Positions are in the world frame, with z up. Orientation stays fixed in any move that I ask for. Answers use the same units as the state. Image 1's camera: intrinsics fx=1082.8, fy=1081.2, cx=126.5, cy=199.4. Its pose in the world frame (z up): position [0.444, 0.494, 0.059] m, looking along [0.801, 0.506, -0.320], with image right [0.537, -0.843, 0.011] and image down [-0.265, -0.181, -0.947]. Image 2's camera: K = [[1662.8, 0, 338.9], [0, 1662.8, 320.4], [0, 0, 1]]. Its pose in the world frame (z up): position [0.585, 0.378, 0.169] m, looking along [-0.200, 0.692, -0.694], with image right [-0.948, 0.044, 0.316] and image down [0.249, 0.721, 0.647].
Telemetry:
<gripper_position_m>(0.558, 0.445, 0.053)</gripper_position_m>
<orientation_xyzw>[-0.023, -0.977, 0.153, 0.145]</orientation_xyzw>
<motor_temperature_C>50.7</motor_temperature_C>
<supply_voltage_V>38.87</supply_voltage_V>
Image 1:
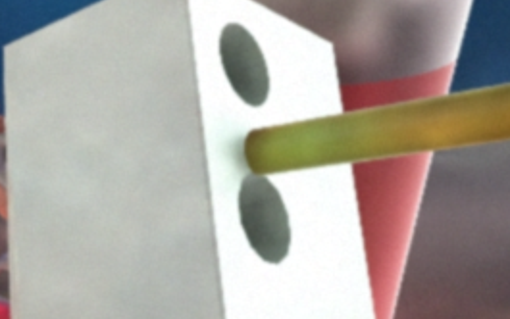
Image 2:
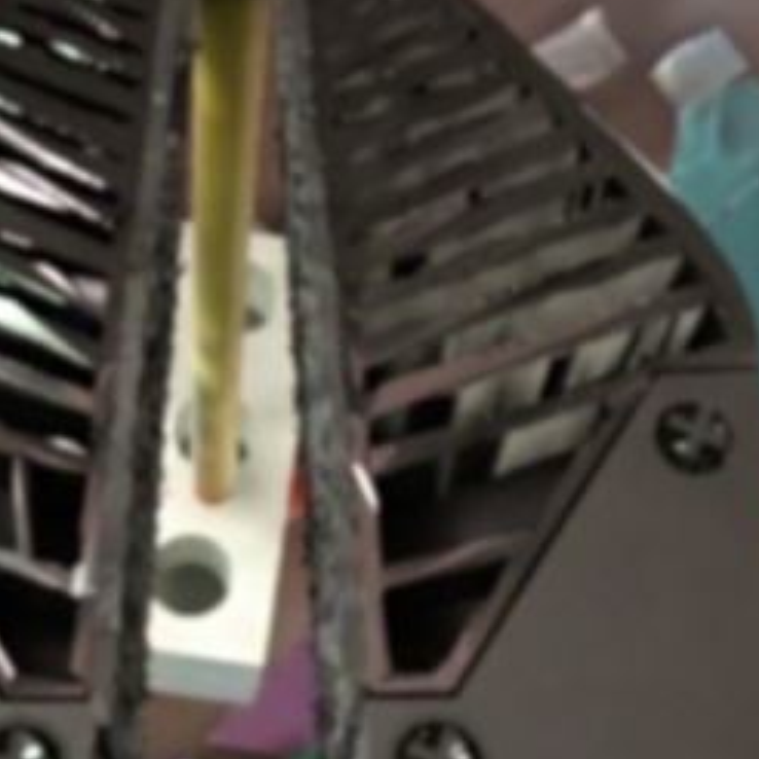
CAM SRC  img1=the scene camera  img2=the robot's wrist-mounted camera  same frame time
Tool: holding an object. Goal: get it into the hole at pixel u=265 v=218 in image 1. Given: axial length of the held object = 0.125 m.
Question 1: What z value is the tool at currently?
0.053

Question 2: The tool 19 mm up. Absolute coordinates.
(0.558, 0.445, 0.072)
